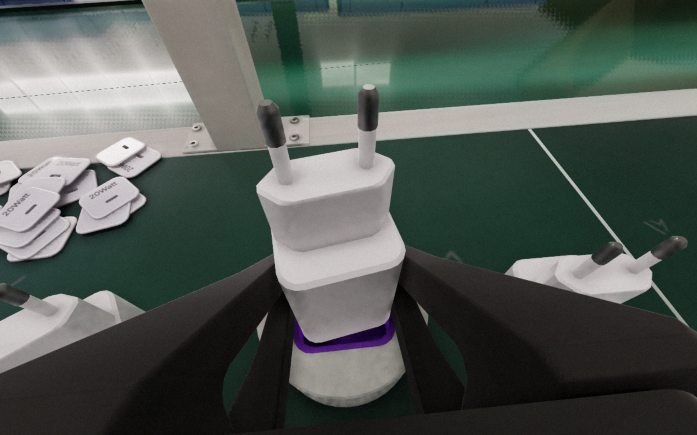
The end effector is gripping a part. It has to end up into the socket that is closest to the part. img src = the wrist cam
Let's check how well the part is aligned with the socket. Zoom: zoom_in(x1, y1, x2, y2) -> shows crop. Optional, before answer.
zoom_in(140, 40, 500, 400)
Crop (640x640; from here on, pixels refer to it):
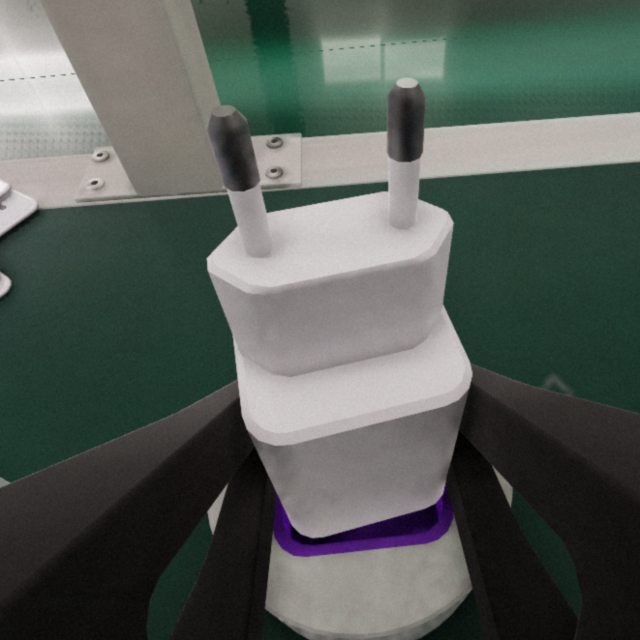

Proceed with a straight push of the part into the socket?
Not yet. Twist the part 9° clockwise, as seen from its top. Then guide it straight in.

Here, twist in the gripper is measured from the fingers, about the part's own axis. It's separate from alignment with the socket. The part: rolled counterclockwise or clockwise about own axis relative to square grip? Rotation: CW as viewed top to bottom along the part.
Counterclockwise

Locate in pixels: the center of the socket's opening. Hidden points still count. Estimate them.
[358, 459]

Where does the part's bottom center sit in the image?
[355, 448]

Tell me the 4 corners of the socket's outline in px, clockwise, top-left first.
[283, 399], [421, 385], [447, 530], [282, 548]

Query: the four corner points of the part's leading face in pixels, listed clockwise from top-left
[270, 402], [405, 370], [453, 502], [293, 546]

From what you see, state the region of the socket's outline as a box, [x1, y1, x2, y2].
[282, 385, 447, 548]

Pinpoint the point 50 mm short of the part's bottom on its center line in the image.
[339, 300]

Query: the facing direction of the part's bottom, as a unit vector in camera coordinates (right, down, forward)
[0.02, 0.63, 0.78]

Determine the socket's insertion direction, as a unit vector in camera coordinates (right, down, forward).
[0.03, 0.61, 0.79]

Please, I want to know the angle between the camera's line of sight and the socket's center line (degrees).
22°

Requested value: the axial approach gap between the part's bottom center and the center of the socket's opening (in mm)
7 mm

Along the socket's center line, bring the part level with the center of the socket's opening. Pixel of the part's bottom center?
[357, 460]

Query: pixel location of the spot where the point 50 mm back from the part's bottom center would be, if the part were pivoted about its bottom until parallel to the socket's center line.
[338, 308]
